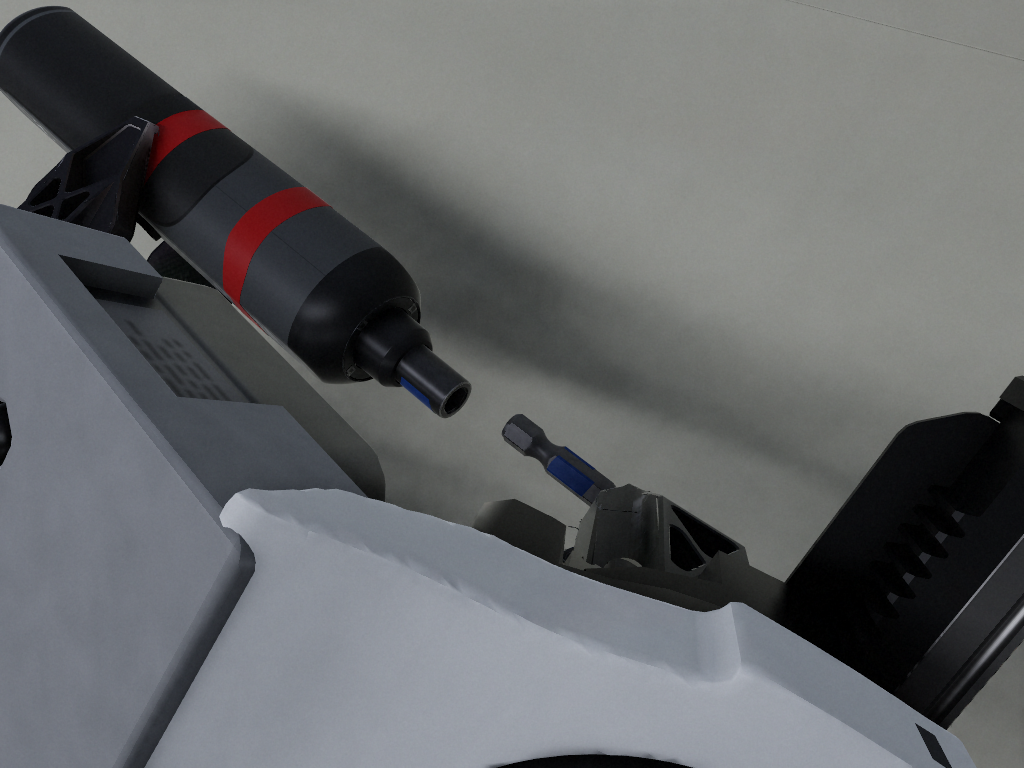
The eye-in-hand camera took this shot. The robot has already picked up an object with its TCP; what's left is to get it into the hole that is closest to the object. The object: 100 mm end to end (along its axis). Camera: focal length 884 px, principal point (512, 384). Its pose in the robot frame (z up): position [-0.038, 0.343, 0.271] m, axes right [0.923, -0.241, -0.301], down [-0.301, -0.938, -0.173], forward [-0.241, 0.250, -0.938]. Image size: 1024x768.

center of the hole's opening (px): (456, 400)
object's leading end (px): (509, 424)
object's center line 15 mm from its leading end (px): (564, 466)
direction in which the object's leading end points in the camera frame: [-0.77, -0.57, 0.28]
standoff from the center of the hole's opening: 14.7 mm
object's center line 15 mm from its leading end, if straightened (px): (561, 466)
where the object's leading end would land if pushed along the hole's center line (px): (461, 384)

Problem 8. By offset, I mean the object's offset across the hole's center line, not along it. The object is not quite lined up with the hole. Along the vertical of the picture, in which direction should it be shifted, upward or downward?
Downward

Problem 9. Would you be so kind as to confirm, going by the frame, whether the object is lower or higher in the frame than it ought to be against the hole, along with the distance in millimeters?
Higher, 3.4 mm

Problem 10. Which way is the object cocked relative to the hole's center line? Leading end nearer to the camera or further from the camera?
nearer

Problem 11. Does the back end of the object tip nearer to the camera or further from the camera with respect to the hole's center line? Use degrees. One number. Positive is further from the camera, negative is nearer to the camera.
6

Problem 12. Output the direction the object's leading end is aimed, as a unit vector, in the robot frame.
[-0.60, 0.79, 0.07]

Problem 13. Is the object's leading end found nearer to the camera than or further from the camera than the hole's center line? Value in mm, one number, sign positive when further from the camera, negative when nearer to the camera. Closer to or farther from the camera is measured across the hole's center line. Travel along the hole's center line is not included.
-3.2

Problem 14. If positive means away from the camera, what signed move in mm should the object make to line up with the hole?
+3.2 mm

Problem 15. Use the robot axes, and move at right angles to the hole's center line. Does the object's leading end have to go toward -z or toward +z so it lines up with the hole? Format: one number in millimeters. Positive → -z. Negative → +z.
2.8

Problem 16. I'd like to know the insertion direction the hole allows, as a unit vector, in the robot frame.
[-0.59, 0.81, -0.04]
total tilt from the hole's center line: 6°
